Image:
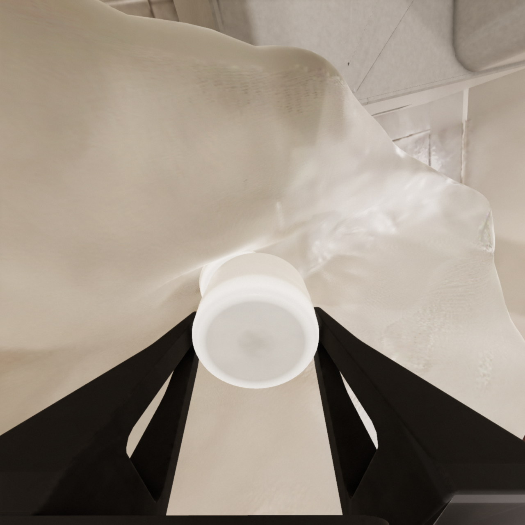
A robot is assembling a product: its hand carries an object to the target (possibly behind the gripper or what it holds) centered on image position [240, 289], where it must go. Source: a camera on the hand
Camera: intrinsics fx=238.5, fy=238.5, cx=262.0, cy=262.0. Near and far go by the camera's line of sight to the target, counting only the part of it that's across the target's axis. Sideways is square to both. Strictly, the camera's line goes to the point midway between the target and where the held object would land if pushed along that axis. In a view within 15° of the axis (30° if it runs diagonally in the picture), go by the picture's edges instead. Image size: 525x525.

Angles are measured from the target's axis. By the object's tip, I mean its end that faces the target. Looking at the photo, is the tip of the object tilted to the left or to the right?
To the right.
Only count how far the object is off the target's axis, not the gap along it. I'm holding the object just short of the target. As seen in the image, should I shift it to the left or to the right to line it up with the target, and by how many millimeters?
To the left, 5.6 mm
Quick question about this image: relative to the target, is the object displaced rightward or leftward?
It's displaced rightward.
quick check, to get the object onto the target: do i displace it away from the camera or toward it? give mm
away from the camera, 9.1 mm
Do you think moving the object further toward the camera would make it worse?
Yes
